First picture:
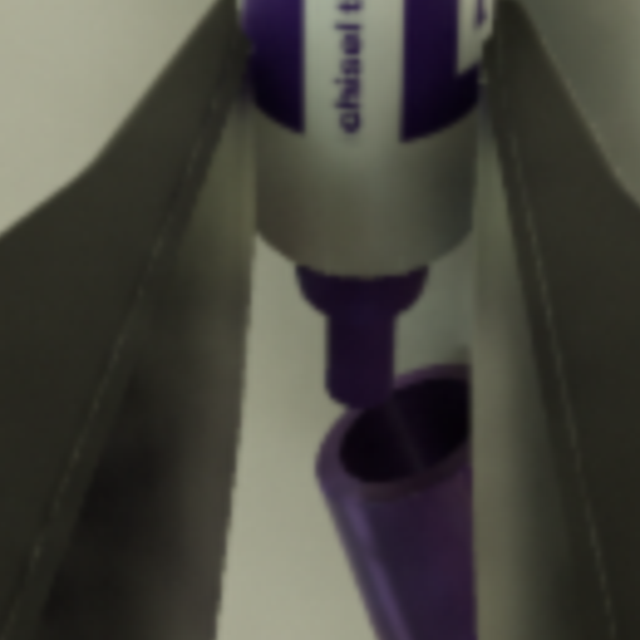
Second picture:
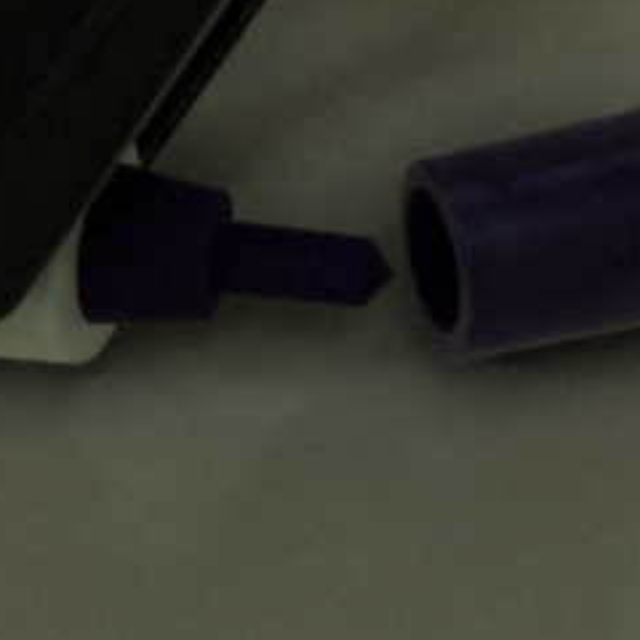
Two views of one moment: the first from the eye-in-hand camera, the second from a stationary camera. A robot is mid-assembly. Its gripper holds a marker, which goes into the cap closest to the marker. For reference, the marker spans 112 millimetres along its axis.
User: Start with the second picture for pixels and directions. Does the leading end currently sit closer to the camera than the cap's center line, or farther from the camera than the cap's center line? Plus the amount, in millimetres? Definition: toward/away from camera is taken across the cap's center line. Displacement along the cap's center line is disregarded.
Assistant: closer, 2.5 mm
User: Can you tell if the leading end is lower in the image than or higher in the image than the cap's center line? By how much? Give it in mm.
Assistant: lower, 0.5 mm
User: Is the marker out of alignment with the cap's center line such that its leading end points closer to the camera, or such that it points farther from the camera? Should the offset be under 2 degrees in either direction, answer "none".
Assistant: closer
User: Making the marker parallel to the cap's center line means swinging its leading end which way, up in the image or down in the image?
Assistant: up
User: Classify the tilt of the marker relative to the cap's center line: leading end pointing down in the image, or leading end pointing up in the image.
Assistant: down
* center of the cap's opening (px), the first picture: (410, 428)
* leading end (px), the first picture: (359, 404)
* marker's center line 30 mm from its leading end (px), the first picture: (365, 68)
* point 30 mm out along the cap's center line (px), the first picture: (251, 79)
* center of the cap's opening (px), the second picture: (431, 260)
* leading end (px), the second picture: (395, 275)
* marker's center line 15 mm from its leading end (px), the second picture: (170, 250)
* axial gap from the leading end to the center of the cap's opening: 3.5 mm
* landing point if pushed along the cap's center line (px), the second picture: (443, 265)
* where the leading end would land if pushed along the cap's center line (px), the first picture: (377, 443)
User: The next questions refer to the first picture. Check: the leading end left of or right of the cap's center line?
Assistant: left
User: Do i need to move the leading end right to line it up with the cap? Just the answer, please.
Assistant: yes
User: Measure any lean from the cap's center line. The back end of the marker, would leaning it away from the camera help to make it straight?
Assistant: Yes
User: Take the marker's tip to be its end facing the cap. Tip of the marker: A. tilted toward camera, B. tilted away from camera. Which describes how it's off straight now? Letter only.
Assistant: B
